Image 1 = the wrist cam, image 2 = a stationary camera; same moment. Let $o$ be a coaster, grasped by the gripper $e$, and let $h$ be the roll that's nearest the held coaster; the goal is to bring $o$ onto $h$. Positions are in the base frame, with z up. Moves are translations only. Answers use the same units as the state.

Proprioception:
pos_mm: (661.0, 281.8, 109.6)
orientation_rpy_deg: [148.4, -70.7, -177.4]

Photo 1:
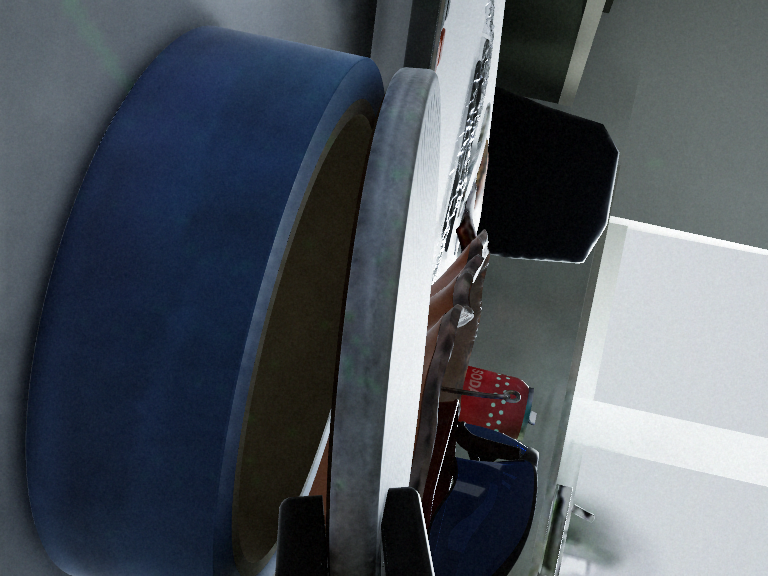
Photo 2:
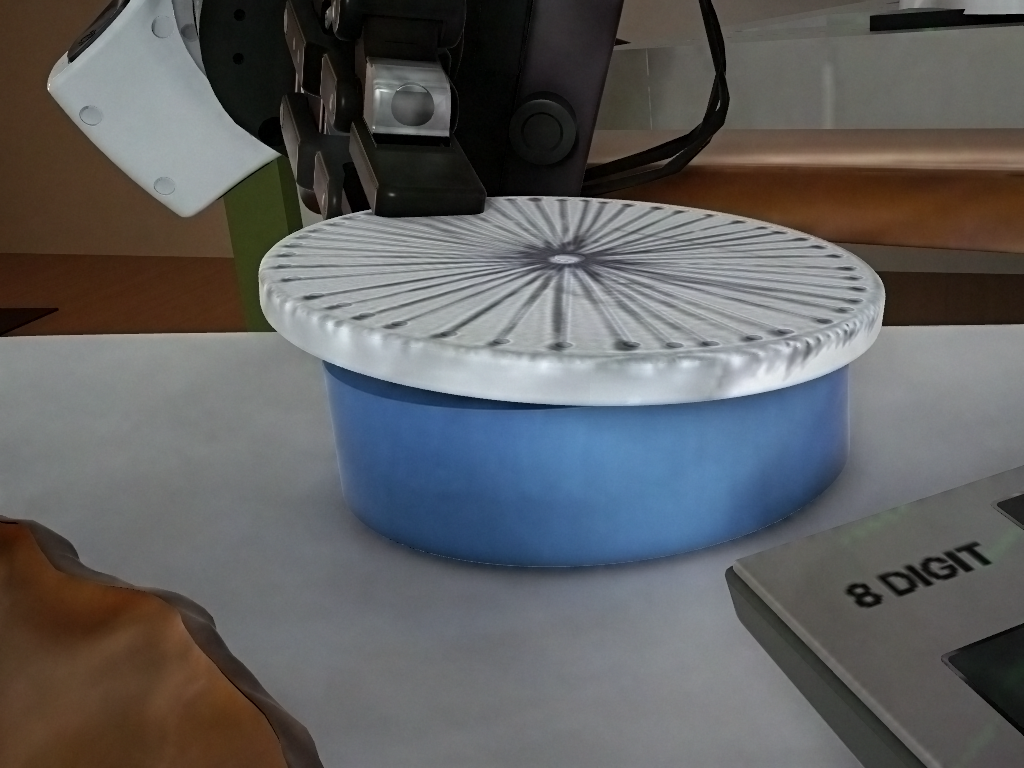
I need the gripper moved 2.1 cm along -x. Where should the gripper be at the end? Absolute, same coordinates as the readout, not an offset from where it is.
(640.0, 281.8, 109.6)
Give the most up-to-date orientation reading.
[148.4, -70.7, -177.4]
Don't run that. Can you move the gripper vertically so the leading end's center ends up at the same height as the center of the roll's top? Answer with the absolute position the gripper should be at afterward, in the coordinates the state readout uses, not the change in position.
(661.0, 281.8, 101.7)
